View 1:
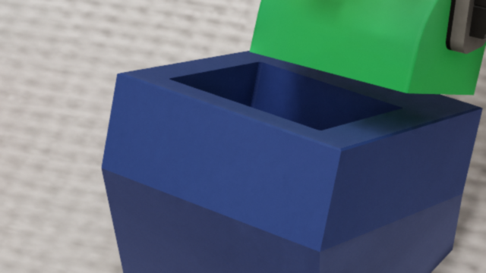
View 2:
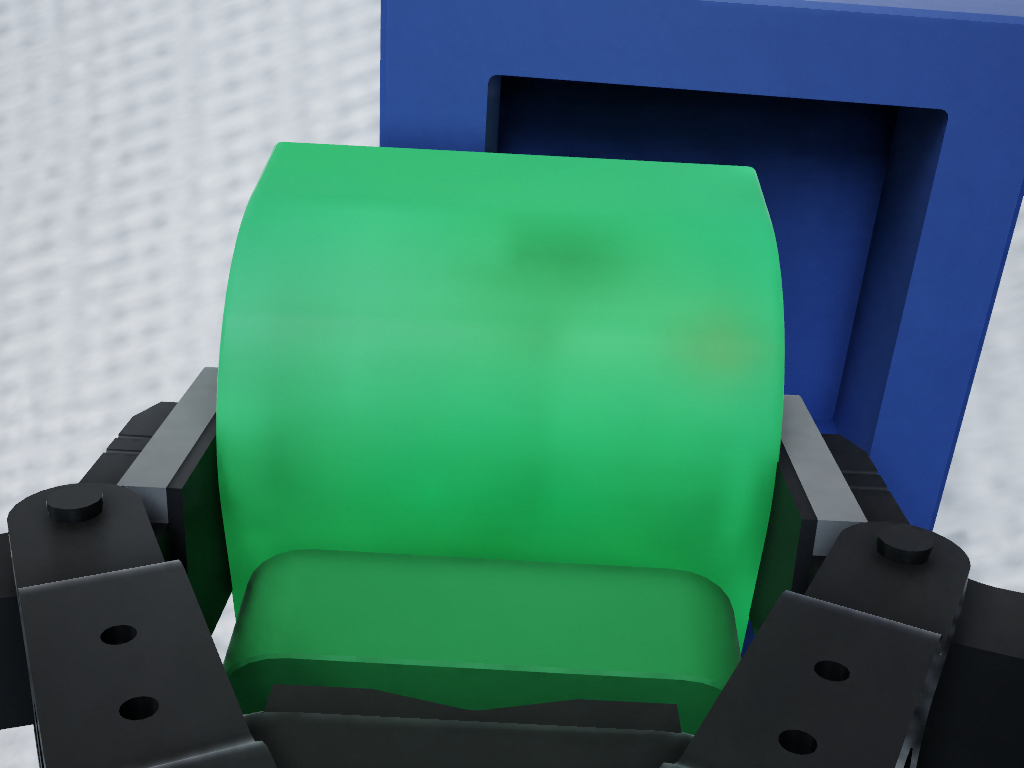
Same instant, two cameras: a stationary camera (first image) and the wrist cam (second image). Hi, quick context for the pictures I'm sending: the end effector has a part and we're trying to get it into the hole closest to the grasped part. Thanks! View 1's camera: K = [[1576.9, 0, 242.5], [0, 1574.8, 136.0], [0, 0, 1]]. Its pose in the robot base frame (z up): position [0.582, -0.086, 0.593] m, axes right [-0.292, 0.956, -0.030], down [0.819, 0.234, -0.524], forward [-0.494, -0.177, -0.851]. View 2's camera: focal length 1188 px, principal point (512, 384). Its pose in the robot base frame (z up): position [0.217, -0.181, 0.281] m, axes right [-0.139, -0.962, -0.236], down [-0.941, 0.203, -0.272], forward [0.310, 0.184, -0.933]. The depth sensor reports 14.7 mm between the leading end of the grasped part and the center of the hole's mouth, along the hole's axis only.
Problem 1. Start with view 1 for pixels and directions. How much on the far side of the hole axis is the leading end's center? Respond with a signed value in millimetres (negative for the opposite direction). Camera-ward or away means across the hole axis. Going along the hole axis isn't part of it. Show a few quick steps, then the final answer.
View 1: leading end at (364, 73), hole at (288, 93)
View 2: leading end at (505, 355), hole at (688, 302)
Let g be the gap along the axis, d the offset away from view 1's camera, and s the offset to the right in view 1
s ≈ 25.4 mm
In view 1 it looks 12.2 mm out along the axis: 0.97 g + 0.24 d - 0.01 s = 12.2
In view 2 it looks 3.5 mm out along the axis: 0.4 g + 0.9 d + 0.19 s = 3.5
Solving: g = 14.8 mm, d = -8.1 mm
Answer: -8.1

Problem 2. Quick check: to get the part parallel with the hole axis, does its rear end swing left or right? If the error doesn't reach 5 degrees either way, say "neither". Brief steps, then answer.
Leading end at (364, 73)
20 mm back along its center line: (376, 19)
If it were straight, that would be at (375, 19)
The difference has a component of 1.0 px right
At about 2.83 px/mm, that's 1.0 / 2.83 = 0.4 mm
Its rear end leans asin(0.4 / 20) = 1° that way, so its leading end points left
Answer: neither

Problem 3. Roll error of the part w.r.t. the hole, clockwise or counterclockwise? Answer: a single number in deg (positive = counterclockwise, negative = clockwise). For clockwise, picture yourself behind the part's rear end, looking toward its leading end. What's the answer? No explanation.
1

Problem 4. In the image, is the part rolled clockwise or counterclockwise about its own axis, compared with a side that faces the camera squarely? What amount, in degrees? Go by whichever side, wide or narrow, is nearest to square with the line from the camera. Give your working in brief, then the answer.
Across its leading end, its midline runs from (289, 54) to (442, 94)
Square to the camera, that would run from (279, 54) to (449, 92)
So it's rolled about 25° clockwise
Answer: Clockwise, 25 degrees

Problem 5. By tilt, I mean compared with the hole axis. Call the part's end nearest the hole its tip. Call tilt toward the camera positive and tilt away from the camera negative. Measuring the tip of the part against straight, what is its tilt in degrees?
+8°

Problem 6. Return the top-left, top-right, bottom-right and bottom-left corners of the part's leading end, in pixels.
(248, 51), (327, 56), (474, 95), (406, 93)

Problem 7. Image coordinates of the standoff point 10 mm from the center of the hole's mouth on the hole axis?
(293, 67)

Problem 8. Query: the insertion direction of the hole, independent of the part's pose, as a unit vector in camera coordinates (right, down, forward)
[-0.18, 0.95, 0.27]

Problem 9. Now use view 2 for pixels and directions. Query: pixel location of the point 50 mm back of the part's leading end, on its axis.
(488, 611)

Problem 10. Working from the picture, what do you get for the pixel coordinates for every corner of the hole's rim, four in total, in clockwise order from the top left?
(488, 74), (950, 109), (859, 499), (468, 464)

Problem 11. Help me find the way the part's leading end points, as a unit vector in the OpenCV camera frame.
[0.03, -0.57, 0.82]

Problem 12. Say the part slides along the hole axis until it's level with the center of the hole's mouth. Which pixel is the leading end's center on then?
(513, 313)

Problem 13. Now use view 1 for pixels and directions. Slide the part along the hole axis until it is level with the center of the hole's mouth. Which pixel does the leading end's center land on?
(355, 112)

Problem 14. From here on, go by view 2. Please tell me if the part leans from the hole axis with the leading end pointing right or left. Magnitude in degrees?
Left, 2 degrees

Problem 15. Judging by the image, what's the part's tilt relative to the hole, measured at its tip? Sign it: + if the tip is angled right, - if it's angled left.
-2°
